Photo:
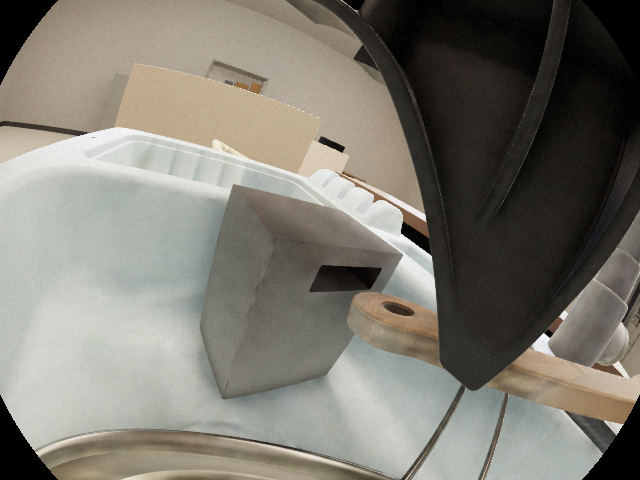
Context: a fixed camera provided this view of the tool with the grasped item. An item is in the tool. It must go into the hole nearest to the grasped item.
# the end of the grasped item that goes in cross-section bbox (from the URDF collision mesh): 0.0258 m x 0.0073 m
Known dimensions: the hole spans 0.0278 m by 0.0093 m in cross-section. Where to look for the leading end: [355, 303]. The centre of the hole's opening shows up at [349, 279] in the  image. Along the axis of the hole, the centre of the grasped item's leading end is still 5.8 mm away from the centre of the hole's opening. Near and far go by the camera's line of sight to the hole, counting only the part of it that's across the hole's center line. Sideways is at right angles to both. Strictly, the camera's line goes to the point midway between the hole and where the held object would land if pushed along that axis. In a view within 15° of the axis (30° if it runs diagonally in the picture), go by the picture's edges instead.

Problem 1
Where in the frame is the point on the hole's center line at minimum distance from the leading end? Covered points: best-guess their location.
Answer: [361, 290]
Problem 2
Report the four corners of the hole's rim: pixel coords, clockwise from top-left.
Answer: [321, 264], [382, 267], [370, 289], [308, 292]
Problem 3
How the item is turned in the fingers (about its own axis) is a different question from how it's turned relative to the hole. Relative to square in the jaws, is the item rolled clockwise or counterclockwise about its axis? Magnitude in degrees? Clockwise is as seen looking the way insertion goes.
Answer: clockwise, 3°
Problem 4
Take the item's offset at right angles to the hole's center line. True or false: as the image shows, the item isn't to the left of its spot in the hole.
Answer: False
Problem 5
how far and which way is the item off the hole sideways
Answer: 4 mm left
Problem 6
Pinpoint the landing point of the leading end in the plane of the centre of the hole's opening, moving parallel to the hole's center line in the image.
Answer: [344, 291]
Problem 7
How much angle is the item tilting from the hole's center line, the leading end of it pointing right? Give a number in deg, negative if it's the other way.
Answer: -20
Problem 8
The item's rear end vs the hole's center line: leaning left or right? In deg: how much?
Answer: right, 20°
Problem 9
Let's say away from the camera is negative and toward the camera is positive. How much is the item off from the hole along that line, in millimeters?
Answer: -3 mm
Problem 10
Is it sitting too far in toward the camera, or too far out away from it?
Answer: Too far out away from it
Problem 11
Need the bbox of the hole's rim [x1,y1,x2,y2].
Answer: [308, 264, 382, 292]
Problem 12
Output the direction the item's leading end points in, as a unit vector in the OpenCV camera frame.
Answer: [-0.77, -0.26, 0.58]
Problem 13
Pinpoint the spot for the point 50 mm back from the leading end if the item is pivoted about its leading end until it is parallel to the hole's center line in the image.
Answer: [477, 426]
